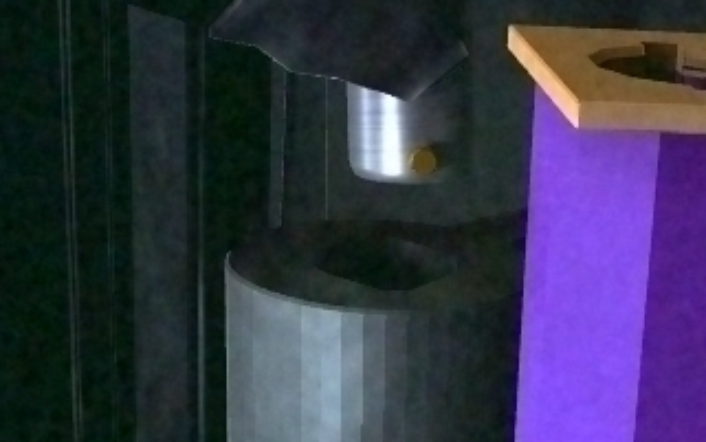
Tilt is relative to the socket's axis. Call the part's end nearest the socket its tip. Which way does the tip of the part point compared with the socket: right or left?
Right
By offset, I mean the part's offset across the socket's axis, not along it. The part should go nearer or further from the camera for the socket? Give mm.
Nearer, 18 mm.
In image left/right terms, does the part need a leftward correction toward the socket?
Yes
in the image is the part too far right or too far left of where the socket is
too far right
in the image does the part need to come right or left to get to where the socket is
left
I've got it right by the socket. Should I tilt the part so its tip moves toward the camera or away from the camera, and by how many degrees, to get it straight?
Tip away from the camera, 3.9°
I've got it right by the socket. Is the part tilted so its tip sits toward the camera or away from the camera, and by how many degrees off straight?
Tip toward the camera, 3.9°
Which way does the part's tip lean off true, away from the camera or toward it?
Toward
